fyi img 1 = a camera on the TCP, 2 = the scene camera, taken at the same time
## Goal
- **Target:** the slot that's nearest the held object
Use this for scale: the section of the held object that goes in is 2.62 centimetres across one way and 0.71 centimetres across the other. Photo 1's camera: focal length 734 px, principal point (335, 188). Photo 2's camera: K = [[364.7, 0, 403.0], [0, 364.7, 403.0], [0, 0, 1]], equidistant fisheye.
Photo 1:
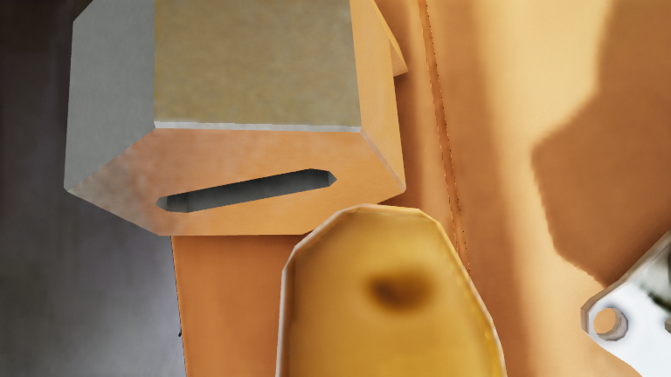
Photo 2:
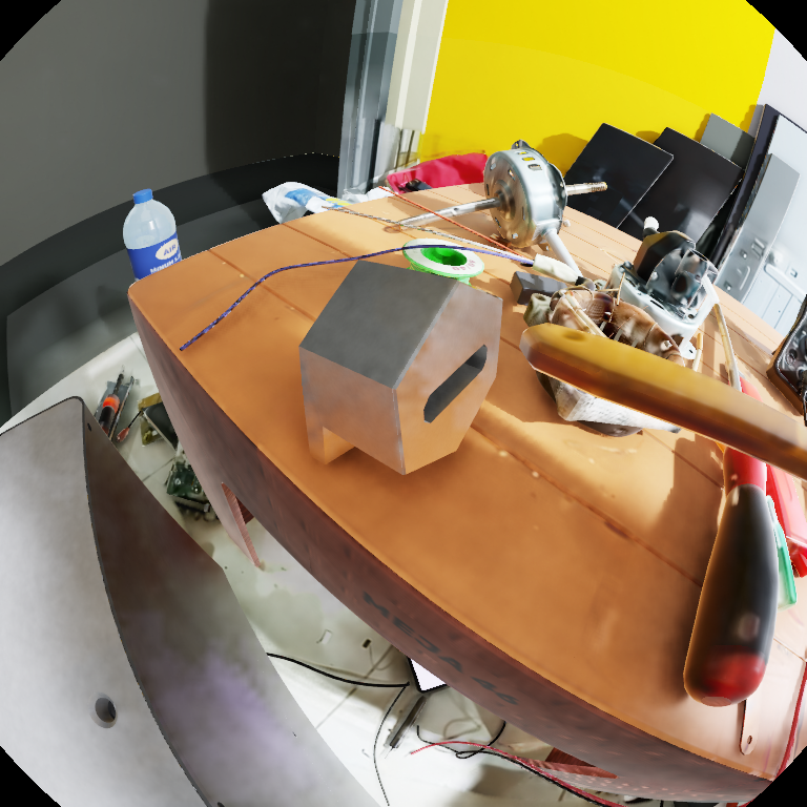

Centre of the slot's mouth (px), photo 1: (243, 192)
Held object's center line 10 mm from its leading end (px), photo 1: (379, 282)

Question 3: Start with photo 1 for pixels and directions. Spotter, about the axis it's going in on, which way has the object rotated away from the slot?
Clockwise

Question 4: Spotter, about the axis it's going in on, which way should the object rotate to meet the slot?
Counterclockwise
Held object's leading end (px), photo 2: (523, 335)

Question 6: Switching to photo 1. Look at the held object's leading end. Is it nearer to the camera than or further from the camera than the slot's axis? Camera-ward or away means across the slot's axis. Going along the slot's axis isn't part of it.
Nearer

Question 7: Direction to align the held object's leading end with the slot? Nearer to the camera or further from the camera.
Further
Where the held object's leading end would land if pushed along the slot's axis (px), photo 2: (498, 327)
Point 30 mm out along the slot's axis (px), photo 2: (582, 433)
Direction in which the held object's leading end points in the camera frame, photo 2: [-0.79, -0.36, 0.49]
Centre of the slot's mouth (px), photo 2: (458, 381)

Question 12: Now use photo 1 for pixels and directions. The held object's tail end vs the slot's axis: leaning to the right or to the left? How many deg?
1.3° right
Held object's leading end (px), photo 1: (370, 206)
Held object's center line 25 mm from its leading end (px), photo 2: (618, 370)
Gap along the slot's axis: 7.1 mm

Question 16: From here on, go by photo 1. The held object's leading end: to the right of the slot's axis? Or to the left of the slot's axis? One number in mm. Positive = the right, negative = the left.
+16.9
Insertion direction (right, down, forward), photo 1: [-0.08, -0.93, 0.35]
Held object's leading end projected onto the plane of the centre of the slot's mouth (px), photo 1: (365, 155)
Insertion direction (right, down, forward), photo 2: [-0.78, -0.37, 0.50]
